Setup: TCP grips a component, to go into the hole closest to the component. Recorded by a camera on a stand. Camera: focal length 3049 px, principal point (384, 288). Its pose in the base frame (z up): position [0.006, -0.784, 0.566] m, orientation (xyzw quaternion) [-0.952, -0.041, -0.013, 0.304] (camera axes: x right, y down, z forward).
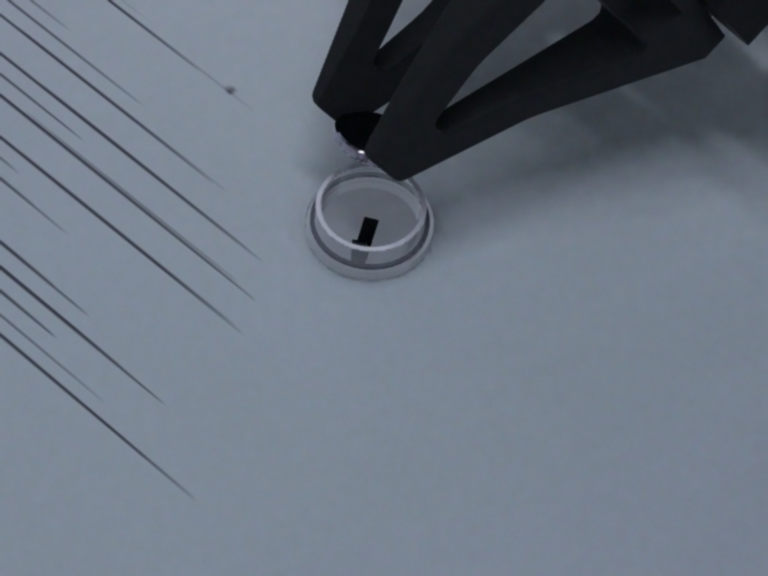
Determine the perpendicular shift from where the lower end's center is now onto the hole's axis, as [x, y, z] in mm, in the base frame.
[0.2, -0.1, 0.0]
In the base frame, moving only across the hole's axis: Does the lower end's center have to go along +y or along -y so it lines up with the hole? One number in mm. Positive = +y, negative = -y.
-0.1
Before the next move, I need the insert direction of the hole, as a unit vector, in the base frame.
[0.00, 0.00, -1.00]
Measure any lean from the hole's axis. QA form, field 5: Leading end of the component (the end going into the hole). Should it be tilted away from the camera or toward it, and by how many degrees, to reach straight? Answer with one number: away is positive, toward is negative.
22°
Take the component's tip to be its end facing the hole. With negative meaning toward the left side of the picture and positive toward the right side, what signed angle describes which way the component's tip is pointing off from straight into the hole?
-13°
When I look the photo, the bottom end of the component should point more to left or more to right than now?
right
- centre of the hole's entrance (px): (371, 206)
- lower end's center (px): (374, 146)
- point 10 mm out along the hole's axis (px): (373, 179)
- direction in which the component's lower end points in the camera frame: [-0.28, 0.80, 0.52]
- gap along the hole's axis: 21.8 mm
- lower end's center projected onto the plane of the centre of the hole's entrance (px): (370, 205)
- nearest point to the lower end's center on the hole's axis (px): (375, 147)
